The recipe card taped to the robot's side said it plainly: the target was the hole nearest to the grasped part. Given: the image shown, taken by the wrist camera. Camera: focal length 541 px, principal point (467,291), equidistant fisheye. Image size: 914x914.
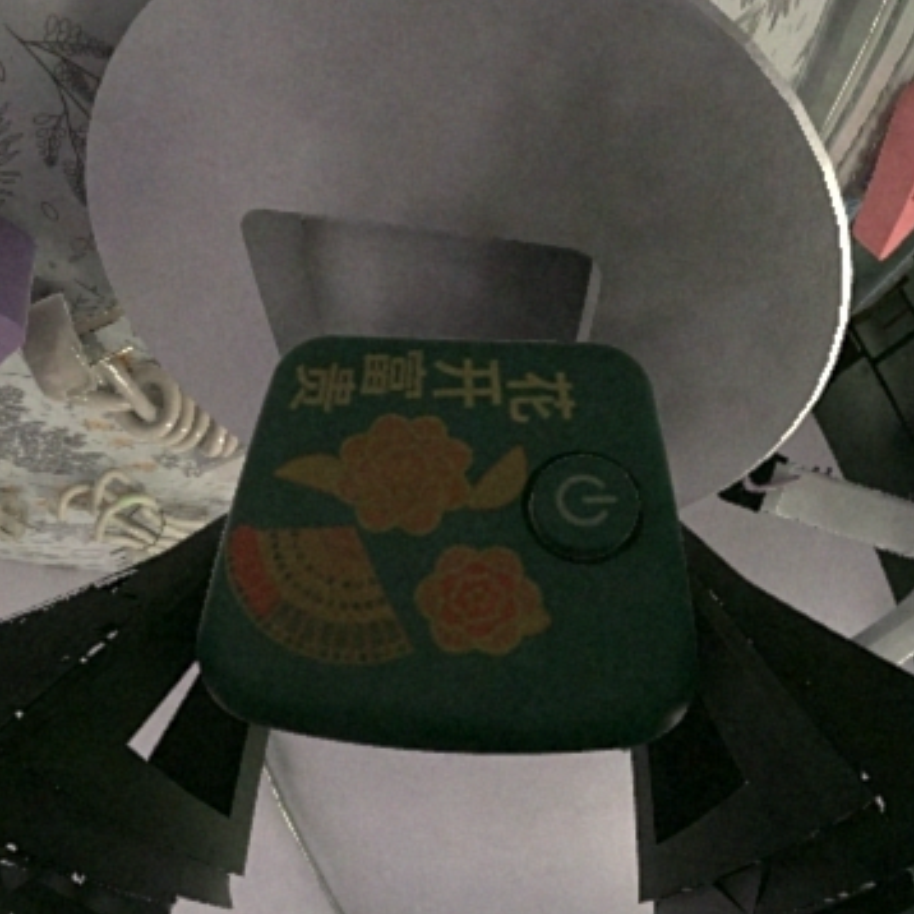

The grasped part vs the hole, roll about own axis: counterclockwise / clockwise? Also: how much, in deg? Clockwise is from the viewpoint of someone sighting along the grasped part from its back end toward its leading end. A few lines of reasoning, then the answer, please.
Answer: Across its leading end, its midline runs from (337,421) to (592,430)
Matched to the hole, that would run from (337,420) to (592,430)
So it's rolled about 1° counterclockwise
=> counterclockwise, 1 degree

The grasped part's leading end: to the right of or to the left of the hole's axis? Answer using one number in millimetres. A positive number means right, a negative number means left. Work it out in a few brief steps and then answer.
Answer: Leading end at (464,428), hole at (413,360)
Gap along the axis ≈ 4.8 mm
Pushed straight in, it lands at (469,408)
Its miss has a component of 67.5 px right
Scale that way ≈ 5.32 px/mm
Offset = 67.5 / 5.32 = 12.7 mm
=> 12.7

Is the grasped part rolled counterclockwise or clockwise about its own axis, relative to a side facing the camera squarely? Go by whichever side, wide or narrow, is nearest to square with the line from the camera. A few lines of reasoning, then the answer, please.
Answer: Across its leading end, its midline runs from (337,421) to (592,430)
Square to the camera, that would run from (337,418) to (591,432)
So it's rolled about 2° counterclockwise
=> counterclockwise

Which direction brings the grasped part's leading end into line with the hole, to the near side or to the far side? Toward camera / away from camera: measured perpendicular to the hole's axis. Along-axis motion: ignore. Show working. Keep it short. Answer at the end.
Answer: Leading end at (464,428), hole at (413,360)
Gap along the axis ≈ 4.8 mm
Pushed straight in, it lands at (469,408)
Its miss has a component of 28.3 px to the far side
Scale that way ≈ 3.2 px/mm
Offset = 28.3 / 3.2 = 8.8 mm
=> near side

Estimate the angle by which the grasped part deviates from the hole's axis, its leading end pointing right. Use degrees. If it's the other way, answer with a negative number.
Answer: -10

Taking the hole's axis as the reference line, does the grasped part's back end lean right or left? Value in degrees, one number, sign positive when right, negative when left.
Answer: 10

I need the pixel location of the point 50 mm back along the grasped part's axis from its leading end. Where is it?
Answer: (448,700)

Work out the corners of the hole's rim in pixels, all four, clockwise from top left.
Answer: (234,205), (607,253), (553,471), (302,420)

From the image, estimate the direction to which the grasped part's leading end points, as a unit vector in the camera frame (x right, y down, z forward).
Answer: [0.04, -0.68, 0.73]

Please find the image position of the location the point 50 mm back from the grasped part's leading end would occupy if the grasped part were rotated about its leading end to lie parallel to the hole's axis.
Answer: (390,690)

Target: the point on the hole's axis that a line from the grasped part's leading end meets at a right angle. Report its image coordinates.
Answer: (406,380)
